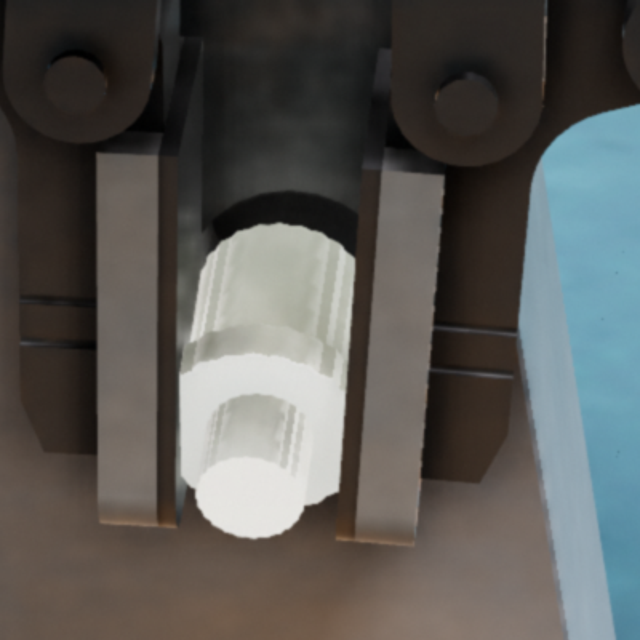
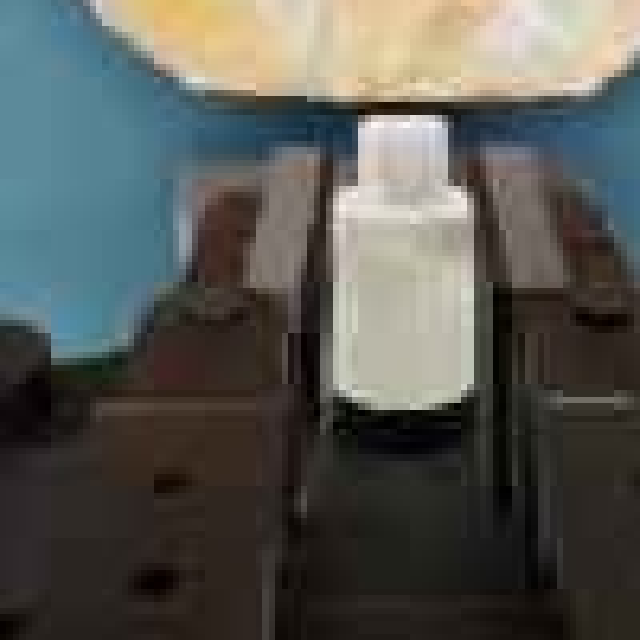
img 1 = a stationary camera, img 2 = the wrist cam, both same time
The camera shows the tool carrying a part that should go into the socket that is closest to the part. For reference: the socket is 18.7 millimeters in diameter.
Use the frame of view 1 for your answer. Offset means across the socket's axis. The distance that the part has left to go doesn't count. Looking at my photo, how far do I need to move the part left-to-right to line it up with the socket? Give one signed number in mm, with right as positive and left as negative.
+0.8 mm
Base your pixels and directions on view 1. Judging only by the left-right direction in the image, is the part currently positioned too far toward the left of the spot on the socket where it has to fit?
Yes
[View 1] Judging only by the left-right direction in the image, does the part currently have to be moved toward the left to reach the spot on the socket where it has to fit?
No
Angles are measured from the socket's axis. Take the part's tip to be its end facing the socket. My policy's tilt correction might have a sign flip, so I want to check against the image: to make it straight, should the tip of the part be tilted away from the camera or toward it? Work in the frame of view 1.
The tip should be tilted away from the camera.
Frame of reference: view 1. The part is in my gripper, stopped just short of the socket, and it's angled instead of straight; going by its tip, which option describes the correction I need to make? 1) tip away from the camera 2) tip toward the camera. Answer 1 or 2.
1
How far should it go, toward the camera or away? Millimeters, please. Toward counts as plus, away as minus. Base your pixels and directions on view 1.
-1.9 mm
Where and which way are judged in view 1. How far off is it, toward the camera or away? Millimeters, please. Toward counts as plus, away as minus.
+1.9 mm
